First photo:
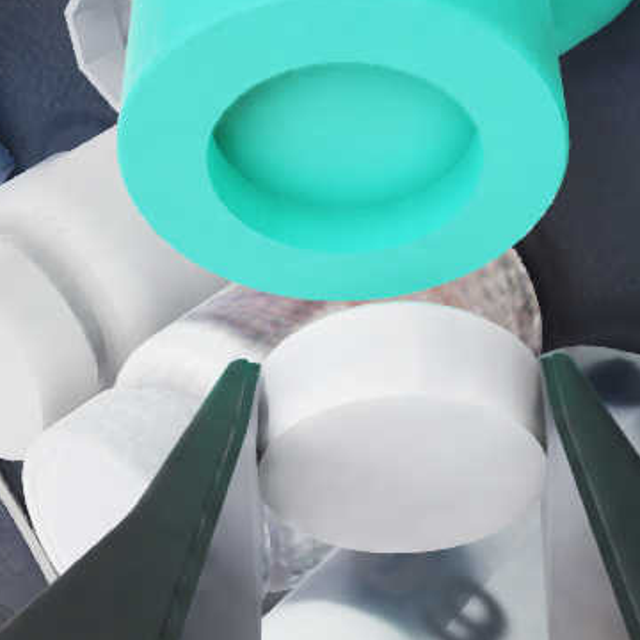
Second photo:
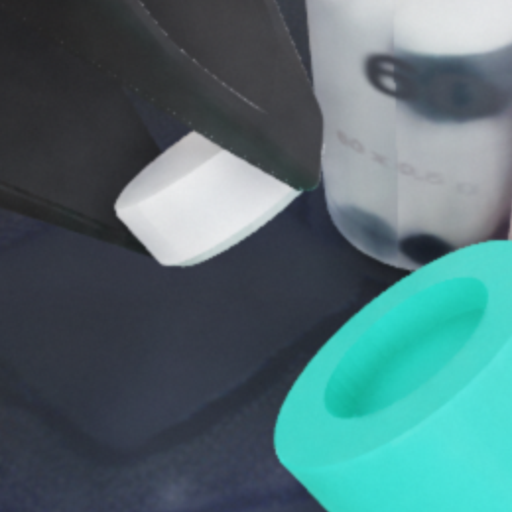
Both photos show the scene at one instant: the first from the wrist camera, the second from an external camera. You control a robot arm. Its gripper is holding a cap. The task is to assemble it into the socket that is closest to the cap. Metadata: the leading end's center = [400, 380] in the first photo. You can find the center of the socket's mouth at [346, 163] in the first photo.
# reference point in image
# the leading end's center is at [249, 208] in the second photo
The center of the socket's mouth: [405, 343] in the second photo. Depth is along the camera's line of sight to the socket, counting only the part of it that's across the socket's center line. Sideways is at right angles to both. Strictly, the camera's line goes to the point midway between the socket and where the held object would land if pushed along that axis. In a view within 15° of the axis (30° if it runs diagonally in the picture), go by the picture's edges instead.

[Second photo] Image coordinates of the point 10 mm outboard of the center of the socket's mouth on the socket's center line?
[365, 295]
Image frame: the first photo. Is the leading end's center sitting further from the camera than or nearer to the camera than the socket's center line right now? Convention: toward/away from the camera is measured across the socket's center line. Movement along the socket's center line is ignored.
Nearer
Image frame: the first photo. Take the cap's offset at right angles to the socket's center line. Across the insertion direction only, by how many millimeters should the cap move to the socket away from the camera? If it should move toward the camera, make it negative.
+1.7 mm
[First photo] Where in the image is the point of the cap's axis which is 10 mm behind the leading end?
[402, 471]
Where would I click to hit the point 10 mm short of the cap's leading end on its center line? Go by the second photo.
[202, 151]
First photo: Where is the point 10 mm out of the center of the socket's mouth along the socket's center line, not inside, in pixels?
[347, 234]
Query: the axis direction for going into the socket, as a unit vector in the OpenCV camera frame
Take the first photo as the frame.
[-0.07, -0.74, 0.67]
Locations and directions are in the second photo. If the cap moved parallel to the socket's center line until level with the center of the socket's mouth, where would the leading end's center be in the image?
[377, 360]
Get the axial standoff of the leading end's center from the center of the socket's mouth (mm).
29.9
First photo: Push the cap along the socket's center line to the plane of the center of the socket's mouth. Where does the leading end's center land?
[390, 151]
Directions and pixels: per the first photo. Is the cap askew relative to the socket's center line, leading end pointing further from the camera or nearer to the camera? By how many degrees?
0°
